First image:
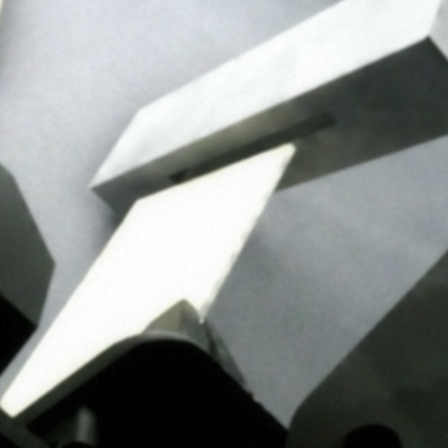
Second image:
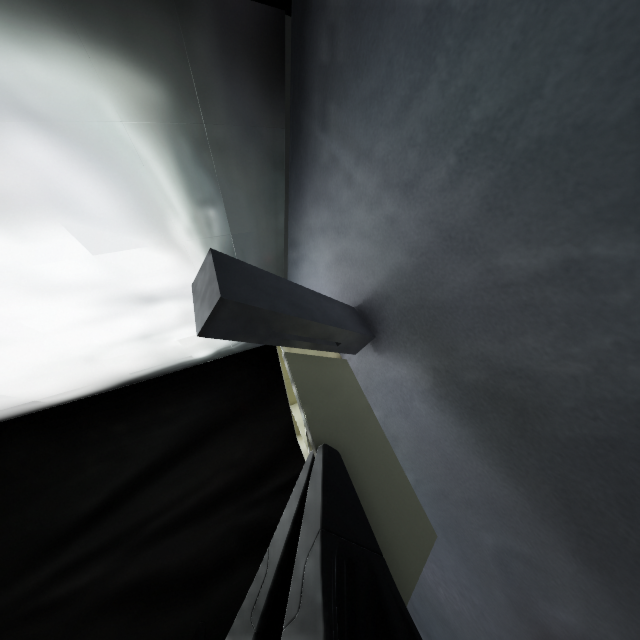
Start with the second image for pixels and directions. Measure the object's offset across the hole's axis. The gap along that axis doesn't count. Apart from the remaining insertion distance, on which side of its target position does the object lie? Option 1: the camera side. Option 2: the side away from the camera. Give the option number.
2

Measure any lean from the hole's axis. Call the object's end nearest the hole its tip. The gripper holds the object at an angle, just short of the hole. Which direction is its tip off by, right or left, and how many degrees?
Right, 3 degrees

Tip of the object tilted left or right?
Right
